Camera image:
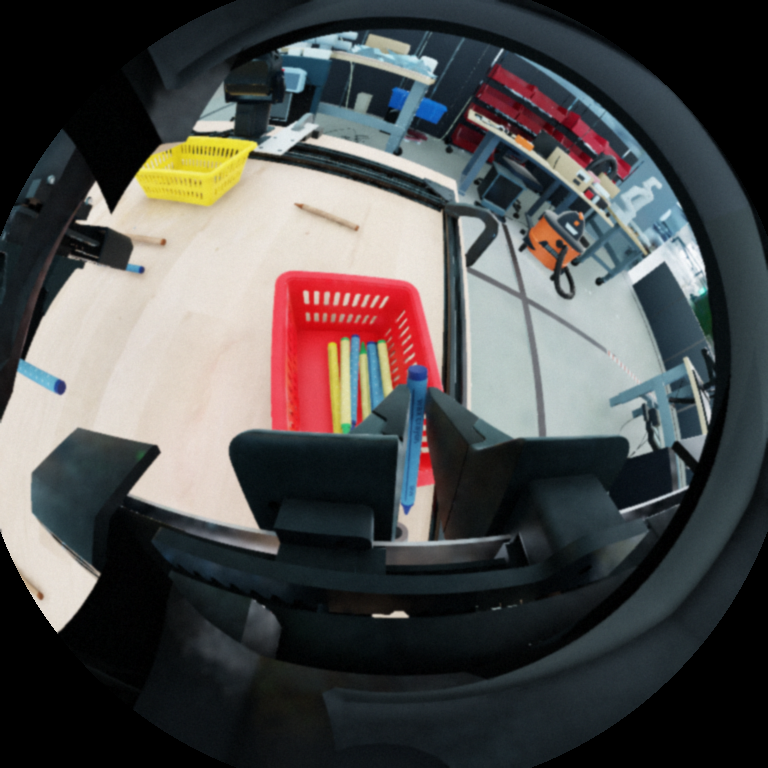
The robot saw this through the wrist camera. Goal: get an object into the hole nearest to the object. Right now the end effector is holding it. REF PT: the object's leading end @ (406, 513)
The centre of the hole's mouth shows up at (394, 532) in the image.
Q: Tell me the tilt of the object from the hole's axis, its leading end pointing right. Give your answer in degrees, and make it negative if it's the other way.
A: -1
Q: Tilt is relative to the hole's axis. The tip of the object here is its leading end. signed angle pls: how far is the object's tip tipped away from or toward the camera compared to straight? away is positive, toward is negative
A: +3°
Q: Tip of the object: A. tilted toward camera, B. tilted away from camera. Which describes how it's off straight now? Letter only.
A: B
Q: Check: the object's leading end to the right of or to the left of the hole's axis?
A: right
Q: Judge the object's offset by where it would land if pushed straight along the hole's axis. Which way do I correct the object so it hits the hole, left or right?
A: left
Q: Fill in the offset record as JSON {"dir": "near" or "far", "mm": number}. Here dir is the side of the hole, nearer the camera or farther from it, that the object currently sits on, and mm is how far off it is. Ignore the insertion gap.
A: {"dir": "far", "mm": 7.0}
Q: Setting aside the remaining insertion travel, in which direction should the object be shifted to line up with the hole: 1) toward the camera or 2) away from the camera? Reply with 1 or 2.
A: 1
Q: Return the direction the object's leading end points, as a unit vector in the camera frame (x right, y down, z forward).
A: [0.00, 0.87, 0.49]
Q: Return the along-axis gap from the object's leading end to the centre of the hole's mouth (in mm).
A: 10.1 mm
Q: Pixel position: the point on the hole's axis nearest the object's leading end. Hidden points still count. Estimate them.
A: (394, 522)
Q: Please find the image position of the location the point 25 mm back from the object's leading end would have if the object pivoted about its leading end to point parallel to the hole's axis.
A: (408, 484)
